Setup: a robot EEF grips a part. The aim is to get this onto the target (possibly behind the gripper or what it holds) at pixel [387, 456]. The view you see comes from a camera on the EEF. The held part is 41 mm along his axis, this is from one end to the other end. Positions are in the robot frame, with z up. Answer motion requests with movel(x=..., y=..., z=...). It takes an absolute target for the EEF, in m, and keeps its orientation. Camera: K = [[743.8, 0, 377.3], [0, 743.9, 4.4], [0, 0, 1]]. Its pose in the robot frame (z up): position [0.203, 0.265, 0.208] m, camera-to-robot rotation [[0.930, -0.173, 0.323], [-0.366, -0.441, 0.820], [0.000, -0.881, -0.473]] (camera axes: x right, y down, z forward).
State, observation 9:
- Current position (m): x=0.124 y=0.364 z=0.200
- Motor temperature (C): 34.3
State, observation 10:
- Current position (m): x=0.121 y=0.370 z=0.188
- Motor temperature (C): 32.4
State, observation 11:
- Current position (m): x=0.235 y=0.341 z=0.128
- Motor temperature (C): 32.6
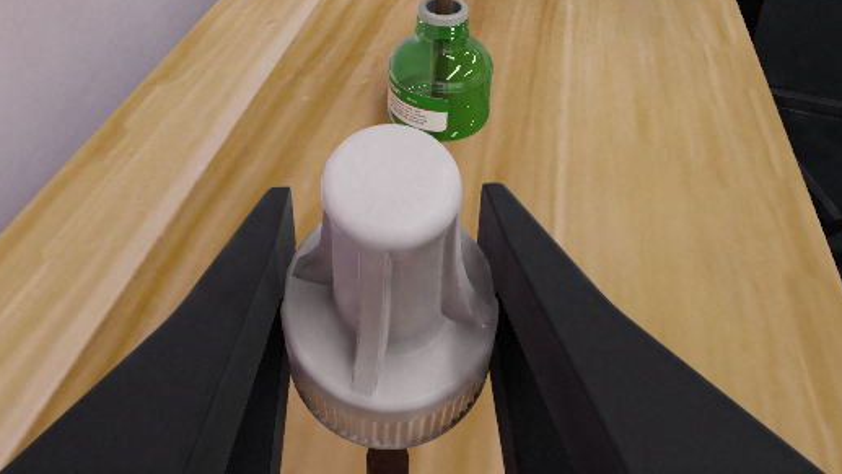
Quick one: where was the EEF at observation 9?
x=0.124 y=0.364 z=0.200

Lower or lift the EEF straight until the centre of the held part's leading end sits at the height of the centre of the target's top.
movel(x=0.235, y=0.341, z=0.096)
